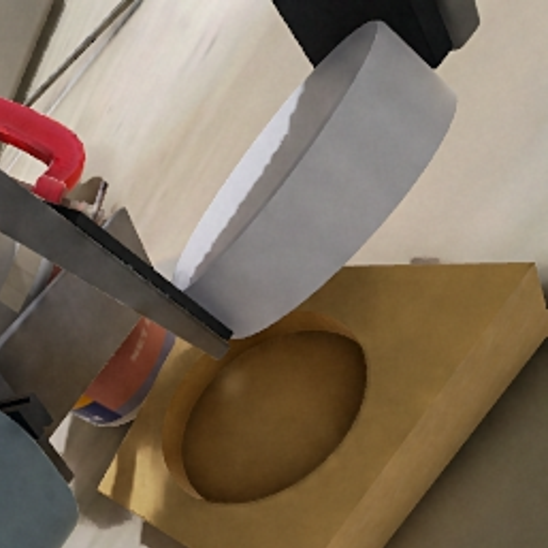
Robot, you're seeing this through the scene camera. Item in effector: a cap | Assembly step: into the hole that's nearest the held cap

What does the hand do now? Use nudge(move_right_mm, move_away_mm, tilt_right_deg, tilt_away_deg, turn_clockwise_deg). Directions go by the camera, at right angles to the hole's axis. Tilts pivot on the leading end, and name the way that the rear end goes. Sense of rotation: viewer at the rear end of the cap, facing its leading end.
nudge(-35.1, -15.1, 6, -27, 0)

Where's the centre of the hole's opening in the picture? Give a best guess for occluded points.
(246, 409)

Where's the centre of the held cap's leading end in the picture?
(315, 231)

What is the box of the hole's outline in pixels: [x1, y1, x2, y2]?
[161, 310, 366, 503]

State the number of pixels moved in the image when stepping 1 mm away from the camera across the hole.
2.9

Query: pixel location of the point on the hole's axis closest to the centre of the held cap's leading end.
(216, 388)

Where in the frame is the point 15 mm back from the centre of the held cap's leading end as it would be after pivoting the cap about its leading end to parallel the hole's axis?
(286, 190)

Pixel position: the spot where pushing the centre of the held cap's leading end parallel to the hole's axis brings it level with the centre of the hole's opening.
(341, 267)

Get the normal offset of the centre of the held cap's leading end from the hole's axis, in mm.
38.2 mm
